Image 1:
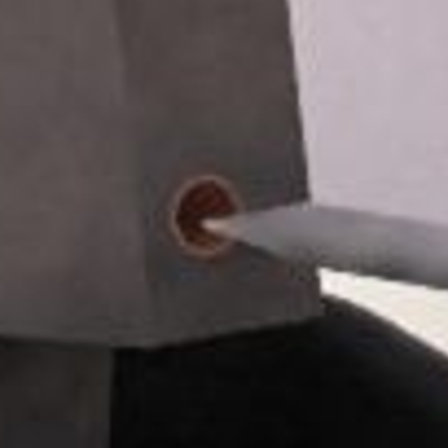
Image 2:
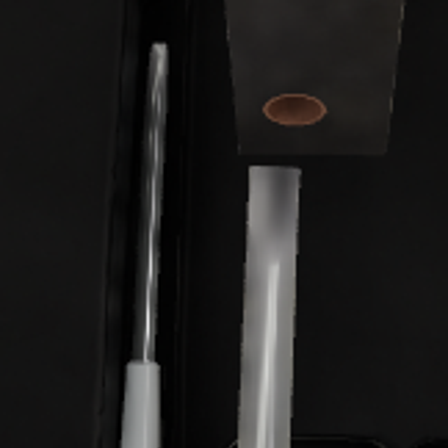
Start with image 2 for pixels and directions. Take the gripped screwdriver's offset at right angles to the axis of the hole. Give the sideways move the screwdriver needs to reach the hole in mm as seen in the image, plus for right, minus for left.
+2 mm

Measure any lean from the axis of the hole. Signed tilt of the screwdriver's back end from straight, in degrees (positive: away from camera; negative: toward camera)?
+3°

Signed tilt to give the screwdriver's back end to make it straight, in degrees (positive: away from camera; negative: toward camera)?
-3°

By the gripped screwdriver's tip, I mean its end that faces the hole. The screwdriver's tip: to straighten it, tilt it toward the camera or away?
Away, by 3°.
